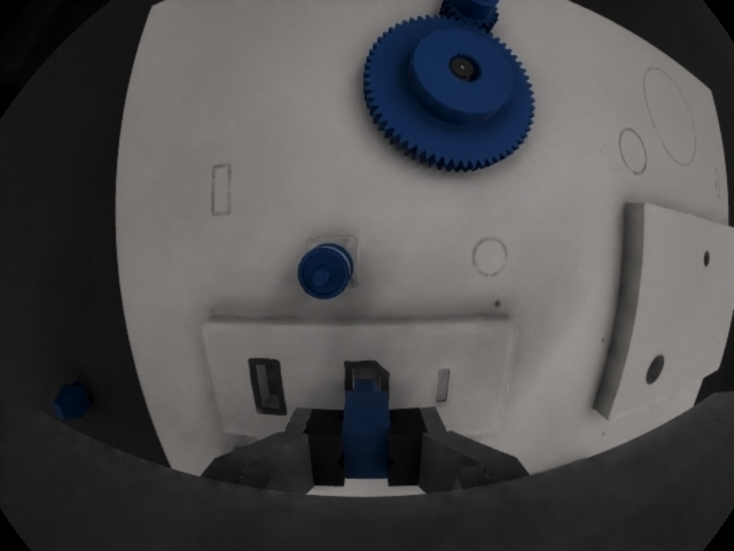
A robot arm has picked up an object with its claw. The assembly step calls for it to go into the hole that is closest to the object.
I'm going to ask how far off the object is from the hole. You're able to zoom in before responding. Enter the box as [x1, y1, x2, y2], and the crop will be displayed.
[280, 320, 430, 470]
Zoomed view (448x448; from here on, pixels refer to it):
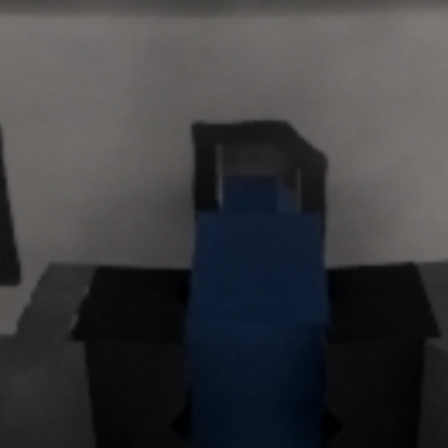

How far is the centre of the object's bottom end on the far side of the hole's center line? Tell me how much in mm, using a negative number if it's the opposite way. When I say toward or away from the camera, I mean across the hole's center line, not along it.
0

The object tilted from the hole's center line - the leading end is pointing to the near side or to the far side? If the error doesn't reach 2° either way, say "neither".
Near side

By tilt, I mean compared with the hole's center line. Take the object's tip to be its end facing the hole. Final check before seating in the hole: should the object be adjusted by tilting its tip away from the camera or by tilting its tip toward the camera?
It should be adjusted by tilting its tip 4° away from the camera.

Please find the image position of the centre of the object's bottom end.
(258, 236)

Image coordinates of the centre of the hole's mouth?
(259, 211)

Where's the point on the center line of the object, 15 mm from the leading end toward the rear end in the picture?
(257, 322)

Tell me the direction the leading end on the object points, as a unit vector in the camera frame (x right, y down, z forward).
[0.00, -0.22, 0.98]

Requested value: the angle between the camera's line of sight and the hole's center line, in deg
31°

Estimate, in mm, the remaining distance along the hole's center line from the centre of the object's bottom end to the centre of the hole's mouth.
6 mm

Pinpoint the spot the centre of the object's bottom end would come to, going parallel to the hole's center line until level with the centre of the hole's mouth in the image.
(257, 211)
